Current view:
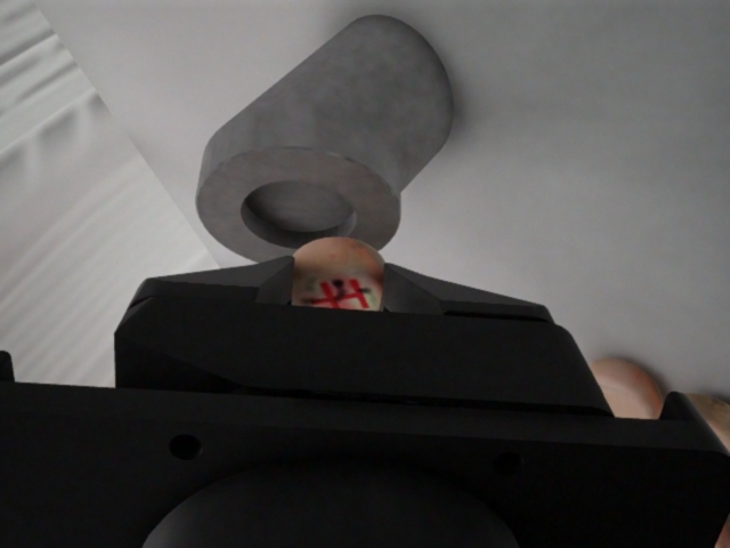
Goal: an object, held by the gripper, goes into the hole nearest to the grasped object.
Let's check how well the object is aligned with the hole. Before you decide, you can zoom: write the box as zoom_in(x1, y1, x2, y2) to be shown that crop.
zoom_in(170, 90, 470, 390)
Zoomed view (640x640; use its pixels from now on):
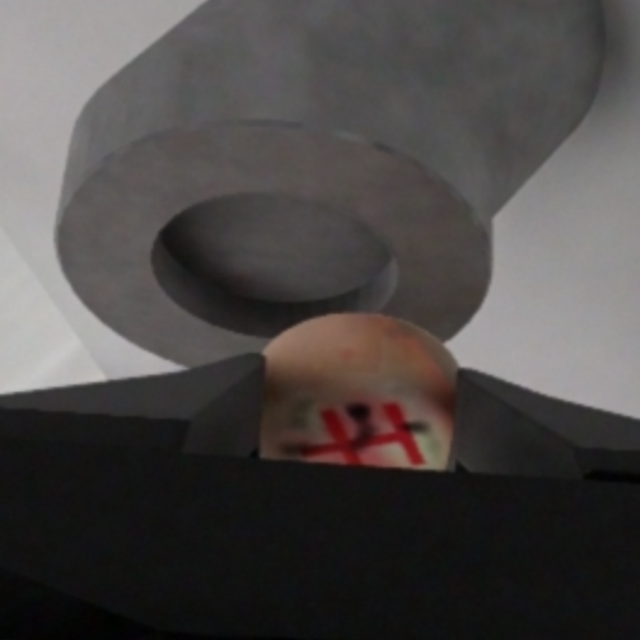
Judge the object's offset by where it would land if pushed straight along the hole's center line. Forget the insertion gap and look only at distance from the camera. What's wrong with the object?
Too far from the camera.
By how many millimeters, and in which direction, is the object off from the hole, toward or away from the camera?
5.5 mm away from the camera
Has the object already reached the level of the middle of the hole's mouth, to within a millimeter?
no
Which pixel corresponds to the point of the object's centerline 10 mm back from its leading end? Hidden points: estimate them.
(356, 440)
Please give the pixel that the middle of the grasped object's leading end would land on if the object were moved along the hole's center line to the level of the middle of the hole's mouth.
(362, 301)
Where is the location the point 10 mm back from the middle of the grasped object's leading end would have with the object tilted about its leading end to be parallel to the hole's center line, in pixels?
(355, 446)
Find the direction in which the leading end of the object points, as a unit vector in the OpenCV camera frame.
[0.01, -0.77, 0.63]
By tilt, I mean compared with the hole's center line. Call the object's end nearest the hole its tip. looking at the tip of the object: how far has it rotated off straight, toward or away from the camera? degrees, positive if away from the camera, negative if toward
+7°
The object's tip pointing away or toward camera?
away
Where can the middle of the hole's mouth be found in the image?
(274, 270)
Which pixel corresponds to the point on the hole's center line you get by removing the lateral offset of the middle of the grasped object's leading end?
(268, 347)
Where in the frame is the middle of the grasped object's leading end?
(359, 377)
